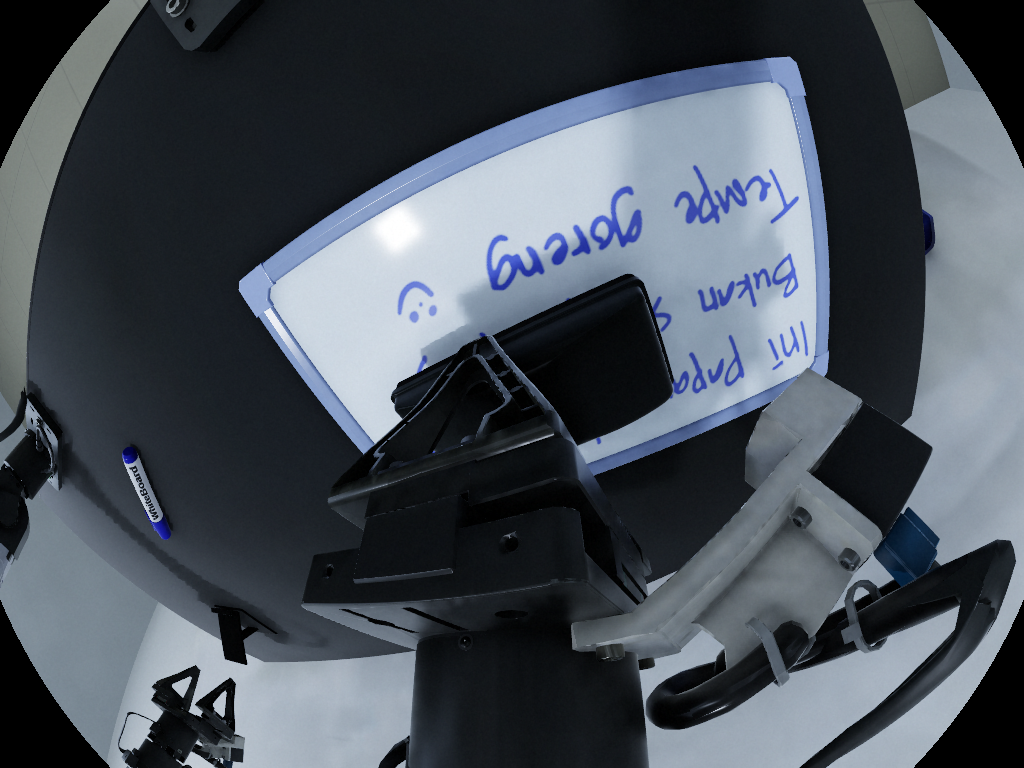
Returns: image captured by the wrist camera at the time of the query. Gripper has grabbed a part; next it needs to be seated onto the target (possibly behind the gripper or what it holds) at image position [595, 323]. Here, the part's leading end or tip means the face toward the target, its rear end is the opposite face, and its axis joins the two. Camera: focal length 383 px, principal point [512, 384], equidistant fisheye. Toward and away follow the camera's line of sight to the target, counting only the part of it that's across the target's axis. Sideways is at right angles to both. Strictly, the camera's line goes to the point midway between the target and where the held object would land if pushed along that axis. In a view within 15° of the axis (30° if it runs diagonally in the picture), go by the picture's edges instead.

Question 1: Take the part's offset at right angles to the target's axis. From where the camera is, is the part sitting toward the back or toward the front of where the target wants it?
back
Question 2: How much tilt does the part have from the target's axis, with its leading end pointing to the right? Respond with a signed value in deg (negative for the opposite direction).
2
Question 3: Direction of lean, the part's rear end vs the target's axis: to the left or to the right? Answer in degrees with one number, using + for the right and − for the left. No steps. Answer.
-2
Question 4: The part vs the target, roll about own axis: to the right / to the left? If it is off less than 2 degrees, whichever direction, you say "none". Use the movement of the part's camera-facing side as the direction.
left
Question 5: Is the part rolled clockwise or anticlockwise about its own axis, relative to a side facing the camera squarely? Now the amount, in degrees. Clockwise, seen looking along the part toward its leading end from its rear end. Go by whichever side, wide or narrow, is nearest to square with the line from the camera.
anticlockwise, 19 degrees
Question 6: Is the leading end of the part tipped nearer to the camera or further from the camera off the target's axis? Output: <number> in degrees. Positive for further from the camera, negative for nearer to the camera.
-6
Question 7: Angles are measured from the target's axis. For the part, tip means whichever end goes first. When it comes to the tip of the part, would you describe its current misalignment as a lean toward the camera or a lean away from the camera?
Toward
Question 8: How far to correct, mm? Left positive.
-34.1 mm
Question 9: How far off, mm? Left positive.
34.1 mm
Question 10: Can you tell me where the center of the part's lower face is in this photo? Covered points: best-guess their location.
[533, 378]
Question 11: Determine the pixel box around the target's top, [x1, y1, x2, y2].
[261, 79, 816, 514]
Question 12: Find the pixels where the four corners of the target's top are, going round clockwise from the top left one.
[261, 288], [786, 79], [816, 369], [434, 514]
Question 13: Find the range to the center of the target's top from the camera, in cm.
18.4 cm
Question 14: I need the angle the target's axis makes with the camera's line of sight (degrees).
28 degrees
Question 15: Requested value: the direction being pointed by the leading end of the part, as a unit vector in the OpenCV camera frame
[-0.04, -0.62, 0.78]
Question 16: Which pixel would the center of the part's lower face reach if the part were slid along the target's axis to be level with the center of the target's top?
[528, 350]
